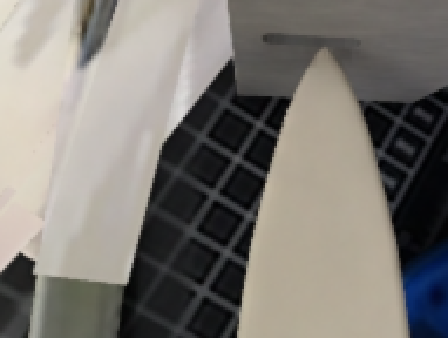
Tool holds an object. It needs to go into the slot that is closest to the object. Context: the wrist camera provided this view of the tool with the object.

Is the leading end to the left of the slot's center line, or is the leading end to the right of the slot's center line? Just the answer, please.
Right
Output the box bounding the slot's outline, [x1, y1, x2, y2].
[261, 33, 361, 48]
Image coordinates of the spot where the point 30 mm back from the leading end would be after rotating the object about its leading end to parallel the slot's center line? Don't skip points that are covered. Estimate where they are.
[319, 245]
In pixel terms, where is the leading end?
[325, 48]
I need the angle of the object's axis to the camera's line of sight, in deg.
63°
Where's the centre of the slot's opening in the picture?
[311, 41]
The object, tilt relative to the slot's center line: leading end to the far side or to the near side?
Far side
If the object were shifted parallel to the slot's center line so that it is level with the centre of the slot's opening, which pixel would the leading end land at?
[325, 44]
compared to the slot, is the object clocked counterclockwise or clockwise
counterclockwise
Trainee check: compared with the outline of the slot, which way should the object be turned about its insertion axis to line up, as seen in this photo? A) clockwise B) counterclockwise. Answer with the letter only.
A
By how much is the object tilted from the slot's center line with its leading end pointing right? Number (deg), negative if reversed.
-1
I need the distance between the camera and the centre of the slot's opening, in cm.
8.9 cm
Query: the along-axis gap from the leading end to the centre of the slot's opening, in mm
1 mm
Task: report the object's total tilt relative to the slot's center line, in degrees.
13°
